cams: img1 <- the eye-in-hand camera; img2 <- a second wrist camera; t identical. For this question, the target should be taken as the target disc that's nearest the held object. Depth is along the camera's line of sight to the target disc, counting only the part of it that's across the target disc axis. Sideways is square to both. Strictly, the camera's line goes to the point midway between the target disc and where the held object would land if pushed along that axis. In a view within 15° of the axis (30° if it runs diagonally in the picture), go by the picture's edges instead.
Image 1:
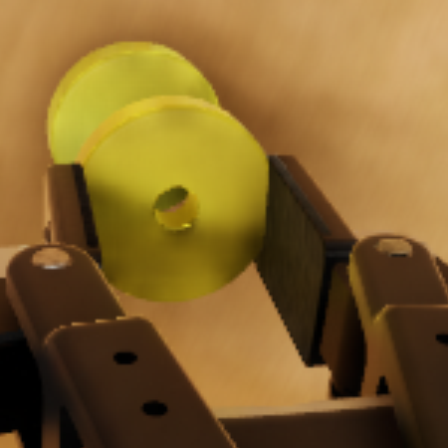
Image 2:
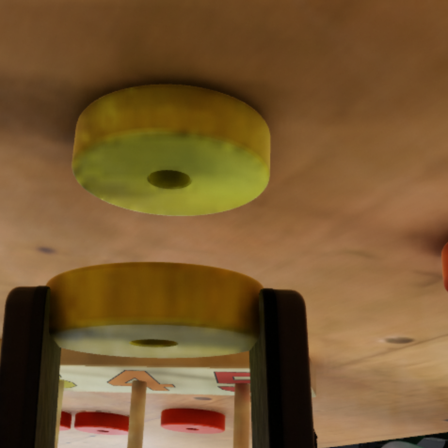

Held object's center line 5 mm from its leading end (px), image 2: (154, 317)
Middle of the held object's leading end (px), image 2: (154, 288)
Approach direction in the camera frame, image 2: [0.08, -0.93, 0.37]
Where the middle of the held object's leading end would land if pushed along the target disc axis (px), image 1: (144, 152)

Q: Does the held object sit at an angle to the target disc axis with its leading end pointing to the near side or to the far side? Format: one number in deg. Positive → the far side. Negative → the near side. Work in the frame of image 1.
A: +5
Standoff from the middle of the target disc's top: 22 mm
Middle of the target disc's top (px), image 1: (139, 137)
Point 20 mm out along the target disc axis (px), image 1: (159, 171)
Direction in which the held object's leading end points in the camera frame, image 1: [-0.01, -0.24, 0.97]
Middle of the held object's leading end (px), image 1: (167, 192)
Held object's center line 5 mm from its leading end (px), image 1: (172, 200)
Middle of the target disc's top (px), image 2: (169, 179)

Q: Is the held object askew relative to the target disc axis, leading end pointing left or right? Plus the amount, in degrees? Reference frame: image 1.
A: 0°

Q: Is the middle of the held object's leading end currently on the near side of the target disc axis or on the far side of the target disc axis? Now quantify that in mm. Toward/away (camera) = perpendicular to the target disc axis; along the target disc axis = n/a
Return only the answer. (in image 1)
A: 4 mm to the far side

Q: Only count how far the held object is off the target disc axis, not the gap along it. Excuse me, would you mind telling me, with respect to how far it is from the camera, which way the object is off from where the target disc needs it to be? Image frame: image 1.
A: Too far from the camera
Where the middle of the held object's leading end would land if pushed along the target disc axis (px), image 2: (162, 171)

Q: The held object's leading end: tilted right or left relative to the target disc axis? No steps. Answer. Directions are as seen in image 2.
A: Left

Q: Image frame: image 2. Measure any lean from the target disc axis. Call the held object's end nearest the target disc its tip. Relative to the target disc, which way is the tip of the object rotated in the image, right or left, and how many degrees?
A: Left, 3 degrees
